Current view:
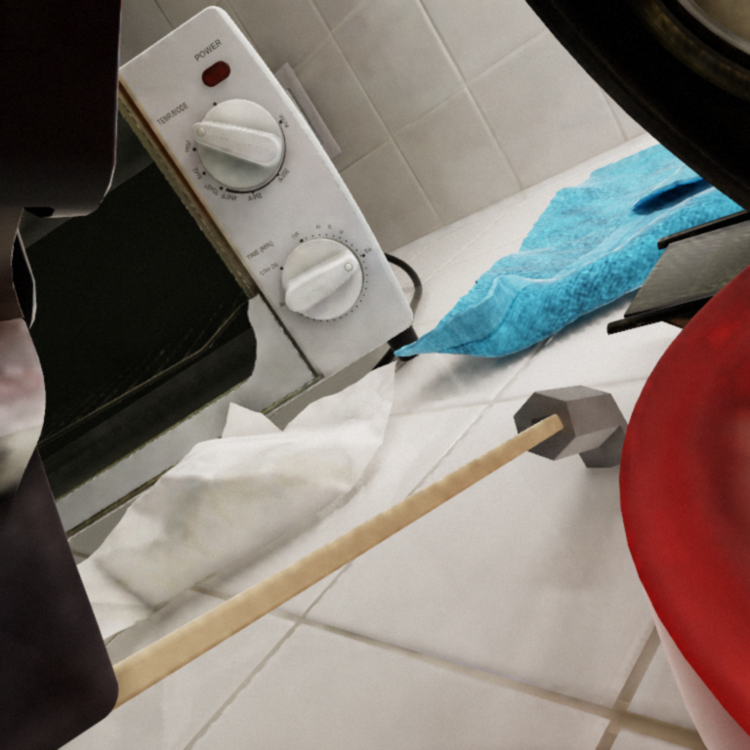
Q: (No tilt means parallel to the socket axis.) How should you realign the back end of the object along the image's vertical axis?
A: Tilt it up
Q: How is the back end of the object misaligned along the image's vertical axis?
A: Tilted down
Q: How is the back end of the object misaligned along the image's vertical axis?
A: Tilted down
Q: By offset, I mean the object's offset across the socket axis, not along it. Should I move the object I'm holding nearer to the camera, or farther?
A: I should move it farther.
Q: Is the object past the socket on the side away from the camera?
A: No
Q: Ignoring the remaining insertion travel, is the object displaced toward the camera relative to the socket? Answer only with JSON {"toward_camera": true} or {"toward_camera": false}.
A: {"toward_camera": true}
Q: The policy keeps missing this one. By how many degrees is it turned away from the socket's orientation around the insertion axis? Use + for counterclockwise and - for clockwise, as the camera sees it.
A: 9°
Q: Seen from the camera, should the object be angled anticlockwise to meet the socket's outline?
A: No
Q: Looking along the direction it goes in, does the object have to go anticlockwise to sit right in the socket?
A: No
